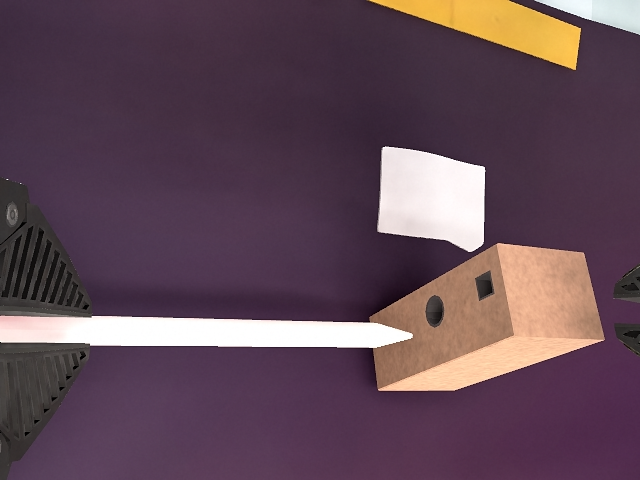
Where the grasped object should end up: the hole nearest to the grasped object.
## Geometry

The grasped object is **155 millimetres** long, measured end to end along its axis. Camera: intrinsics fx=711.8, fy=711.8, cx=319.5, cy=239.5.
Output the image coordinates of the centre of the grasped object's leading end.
(412, 335)
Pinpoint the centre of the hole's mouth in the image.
(434, 311)
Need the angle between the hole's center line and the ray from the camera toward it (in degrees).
55°
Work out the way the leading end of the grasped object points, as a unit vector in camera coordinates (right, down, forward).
[0.90, 0.07, 0.42]
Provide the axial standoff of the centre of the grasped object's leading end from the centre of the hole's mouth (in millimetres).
10 mm
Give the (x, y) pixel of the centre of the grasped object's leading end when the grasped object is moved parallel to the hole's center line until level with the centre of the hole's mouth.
(435, 336)
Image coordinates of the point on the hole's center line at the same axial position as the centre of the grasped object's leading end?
(412, 310)
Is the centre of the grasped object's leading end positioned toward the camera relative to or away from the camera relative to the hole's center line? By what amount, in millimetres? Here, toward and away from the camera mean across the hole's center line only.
toward, 1 mm
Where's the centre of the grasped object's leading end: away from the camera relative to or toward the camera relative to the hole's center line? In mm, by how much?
toward, 1 mm
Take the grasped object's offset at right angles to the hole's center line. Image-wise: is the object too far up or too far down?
Too far down
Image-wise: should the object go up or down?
Up
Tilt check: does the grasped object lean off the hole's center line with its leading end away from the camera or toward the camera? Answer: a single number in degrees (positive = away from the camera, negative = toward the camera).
-1
